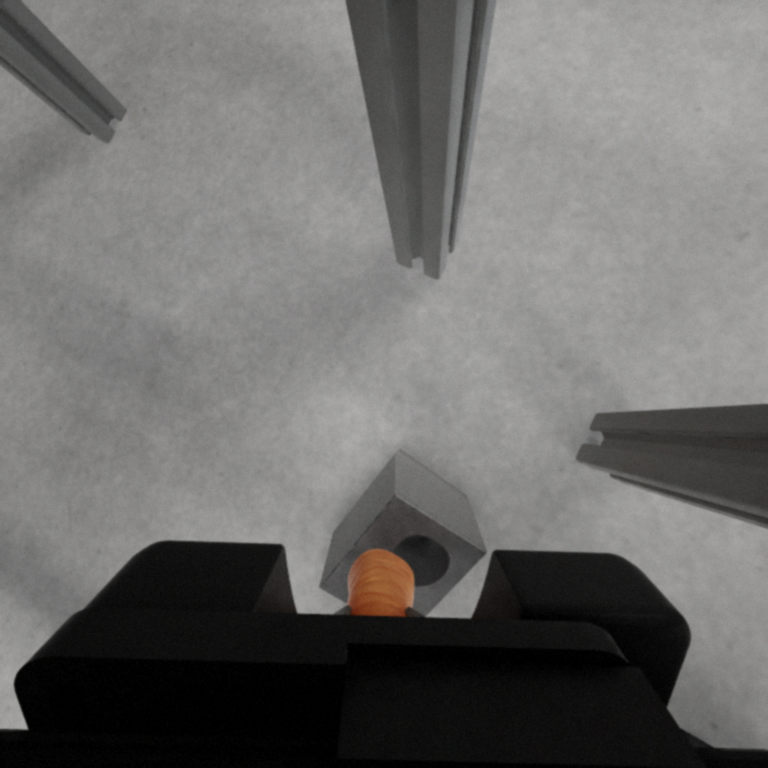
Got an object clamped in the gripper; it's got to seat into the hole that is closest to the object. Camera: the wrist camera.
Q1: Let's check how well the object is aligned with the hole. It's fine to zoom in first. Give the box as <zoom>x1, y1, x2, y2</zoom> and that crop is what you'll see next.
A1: <zoom>250, 470, 500, 720</zoom>
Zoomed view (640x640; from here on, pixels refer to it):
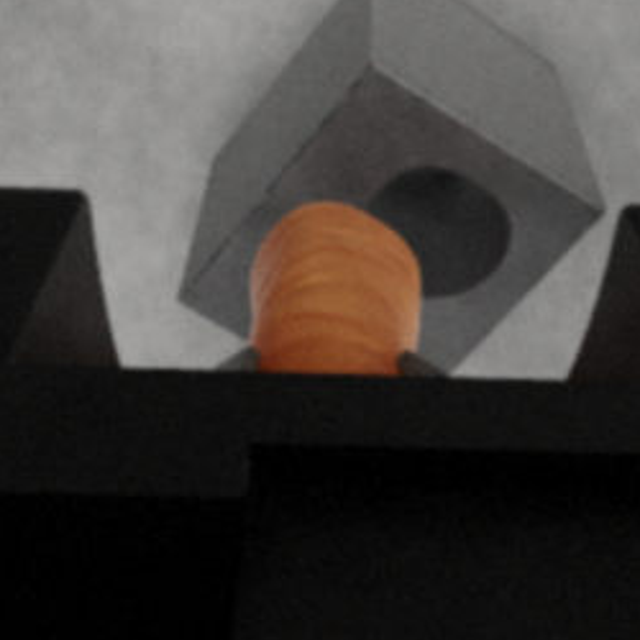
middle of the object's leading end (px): [332, 274]
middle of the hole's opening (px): [430, 234]
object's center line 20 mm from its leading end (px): [328, 364]
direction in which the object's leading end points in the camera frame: [0.02, -0.18, 0.98]
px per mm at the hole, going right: 4.8
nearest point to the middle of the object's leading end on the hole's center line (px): [437, 321]
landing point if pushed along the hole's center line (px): [336, 191]
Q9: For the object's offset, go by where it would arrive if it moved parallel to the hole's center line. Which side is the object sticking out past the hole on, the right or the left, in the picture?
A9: left
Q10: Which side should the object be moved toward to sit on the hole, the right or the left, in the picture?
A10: right
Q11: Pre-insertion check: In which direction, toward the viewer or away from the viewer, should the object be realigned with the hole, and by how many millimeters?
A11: Away from the viewer, 11 mm
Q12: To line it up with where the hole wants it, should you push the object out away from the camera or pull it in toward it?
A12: Push out
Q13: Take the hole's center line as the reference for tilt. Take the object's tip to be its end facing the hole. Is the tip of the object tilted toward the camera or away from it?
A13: away
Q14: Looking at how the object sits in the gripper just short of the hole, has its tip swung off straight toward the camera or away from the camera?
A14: Its tip has swung 5° away from the camera.
